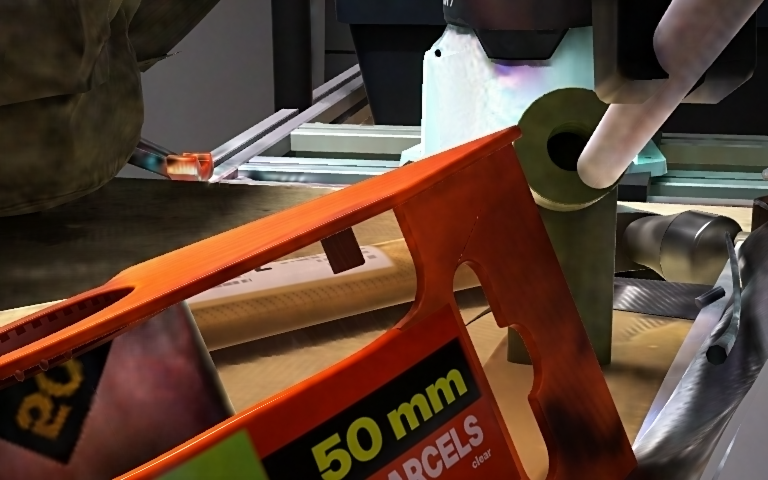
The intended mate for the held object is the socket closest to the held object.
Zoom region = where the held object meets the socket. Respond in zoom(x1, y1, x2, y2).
zoom(480, 50, 670, 240)
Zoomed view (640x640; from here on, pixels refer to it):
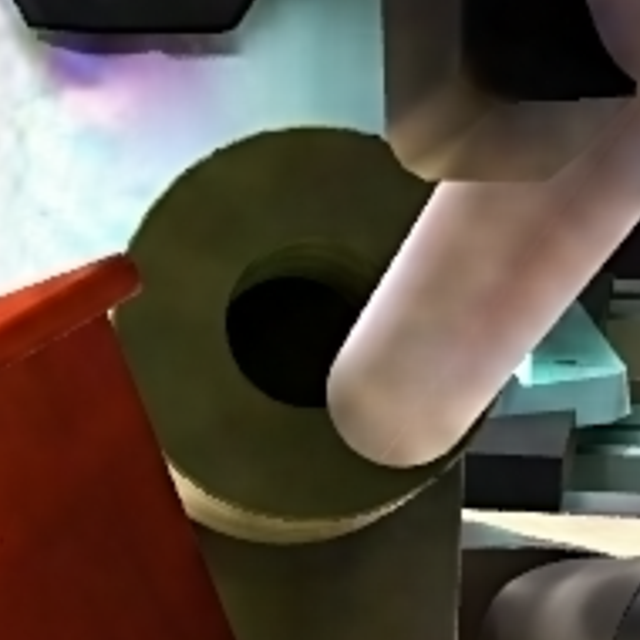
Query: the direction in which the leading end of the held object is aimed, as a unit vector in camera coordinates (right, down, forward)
[0.03, 0.13, 0.99]
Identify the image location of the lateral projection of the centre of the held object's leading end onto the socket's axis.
(321, 308)
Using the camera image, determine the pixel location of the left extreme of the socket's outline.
(225, 322)
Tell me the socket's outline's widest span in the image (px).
174 px
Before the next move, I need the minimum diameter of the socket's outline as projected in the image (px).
170 px
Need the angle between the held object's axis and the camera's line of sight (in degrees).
13°
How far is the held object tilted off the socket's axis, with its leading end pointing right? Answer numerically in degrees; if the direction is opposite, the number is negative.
-3
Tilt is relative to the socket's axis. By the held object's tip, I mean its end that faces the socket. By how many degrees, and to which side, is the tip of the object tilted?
3° to the left
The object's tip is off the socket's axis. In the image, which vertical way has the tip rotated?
Down
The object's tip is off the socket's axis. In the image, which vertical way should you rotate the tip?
Up
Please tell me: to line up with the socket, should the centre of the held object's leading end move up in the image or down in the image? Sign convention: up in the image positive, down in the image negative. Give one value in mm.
4.9
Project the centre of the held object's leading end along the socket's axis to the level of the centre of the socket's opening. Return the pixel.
(388, 406)
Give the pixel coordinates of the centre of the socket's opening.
(312, 322)
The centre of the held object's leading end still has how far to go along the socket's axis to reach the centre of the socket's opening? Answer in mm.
Hard to tell from nearly end-on: roughly 0 to 22 mm. A look from the side would help.
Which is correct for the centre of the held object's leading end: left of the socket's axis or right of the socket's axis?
right
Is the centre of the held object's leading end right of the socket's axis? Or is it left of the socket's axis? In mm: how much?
right, 4.3 mm
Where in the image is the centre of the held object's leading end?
(399, 395)
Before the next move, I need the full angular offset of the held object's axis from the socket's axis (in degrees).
7°
